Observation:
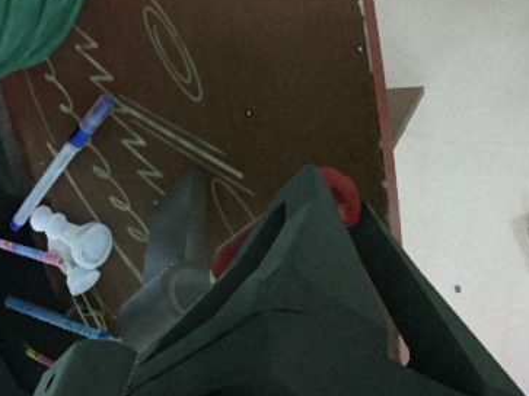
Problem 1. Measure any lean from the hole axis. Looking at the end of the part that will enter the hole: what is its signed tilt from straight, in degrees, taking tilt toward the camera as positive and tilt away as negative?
-3°
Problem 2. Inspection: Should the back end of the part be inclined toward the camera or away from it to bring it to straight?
The back end should be inclined 3° away from the camera.
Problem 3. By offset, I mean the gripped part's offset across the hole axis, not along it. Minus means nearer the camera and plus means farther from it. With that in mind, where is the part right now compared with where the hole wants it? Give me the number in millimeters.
-3.7 mm
